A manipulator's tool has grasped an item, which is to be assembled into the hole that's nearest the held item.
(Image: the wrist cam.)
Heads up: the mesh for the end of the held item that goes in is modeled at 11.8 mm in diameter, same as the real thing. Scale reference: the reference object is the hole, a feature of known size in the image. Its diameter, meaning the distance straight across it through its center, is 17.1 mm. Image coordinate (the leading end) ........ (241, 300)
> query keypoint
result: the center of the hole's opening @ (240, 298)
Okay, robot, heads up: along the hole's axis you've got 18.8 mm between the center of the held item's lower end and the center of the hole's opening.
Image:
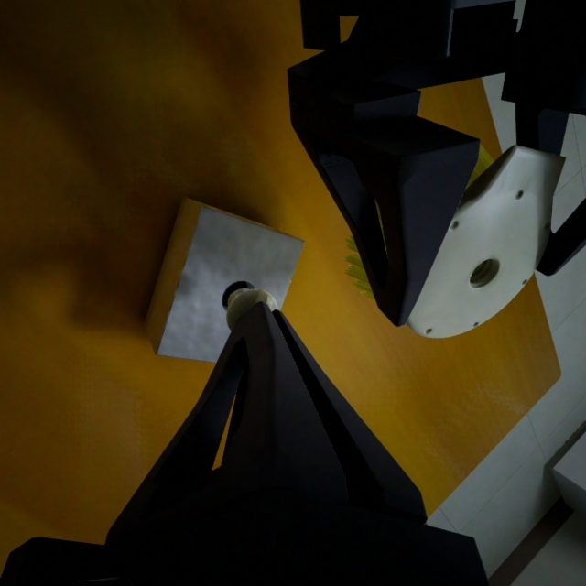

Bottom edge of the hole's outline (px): (240, 316)
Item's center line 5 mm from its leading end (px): (244, 305)
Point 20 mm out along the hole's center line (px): (256, 313)
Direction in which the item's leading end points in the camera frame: [-0.41, -0.34, 0.85]
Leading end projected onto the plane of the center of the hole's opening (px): (227, 287)
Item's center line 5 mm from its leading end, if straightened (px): (245, 304)

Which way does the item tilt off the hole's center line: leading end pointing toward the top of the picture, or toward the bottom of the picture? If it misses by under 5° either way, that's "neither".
neither

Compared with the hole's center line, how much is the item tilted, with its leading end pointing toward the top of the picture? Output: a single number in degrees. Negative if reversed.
2

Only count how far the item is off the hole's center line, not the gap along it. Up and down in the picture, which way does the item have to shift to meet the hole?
Down

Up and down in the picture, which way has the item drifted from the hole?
Up
